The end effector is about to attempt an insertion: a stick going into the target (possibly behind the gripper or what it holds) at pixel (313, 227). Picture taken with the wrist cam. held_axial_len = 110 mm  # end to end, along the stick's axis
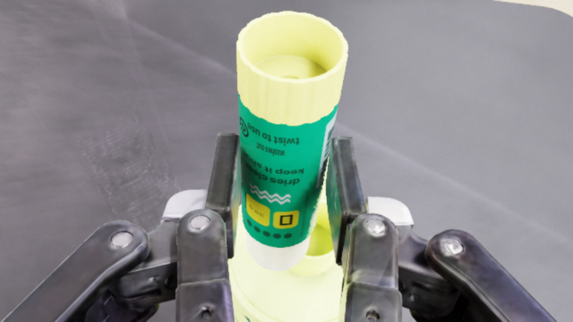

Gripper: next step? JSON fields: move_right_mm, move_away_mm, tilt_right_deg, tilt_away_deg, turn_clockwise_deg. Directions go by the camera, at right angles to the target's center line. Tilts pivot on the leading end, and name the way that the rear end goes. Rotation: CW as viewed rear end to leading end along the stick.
{"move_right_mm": 14.6, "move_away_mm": 15.6, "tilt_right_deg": 1, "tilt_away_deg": -10, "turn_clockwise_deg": 0}

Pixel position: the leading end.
(277, 245)

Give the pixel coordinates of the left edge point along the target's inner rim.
(283, 222)

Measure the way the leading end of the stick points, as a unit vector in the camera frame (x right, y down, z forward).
[-0.05, 0.62, 0.78]

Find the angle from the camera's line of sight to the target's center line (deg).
21°

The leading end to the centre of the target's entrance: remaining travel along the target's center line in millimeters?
11.2 mm

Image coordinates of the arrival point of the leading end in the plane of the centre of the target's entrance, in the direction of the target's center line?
(276, 253)

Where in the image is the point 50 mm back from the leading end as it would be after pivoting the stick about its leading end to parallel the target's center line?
(281, 199)
